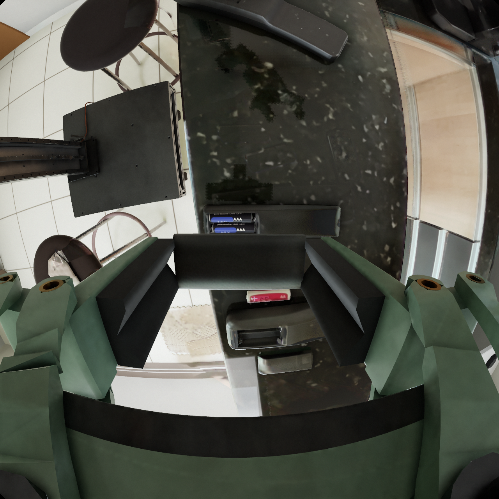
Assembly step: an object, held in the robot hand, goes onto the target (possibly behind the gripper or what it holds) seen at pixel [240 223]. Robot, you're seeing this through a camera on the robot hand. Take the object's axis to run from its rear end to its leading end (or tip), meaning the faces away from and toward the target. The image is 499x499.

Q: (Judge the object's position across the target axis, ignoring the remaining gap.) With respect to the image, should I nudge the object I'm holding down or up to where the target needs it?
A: down
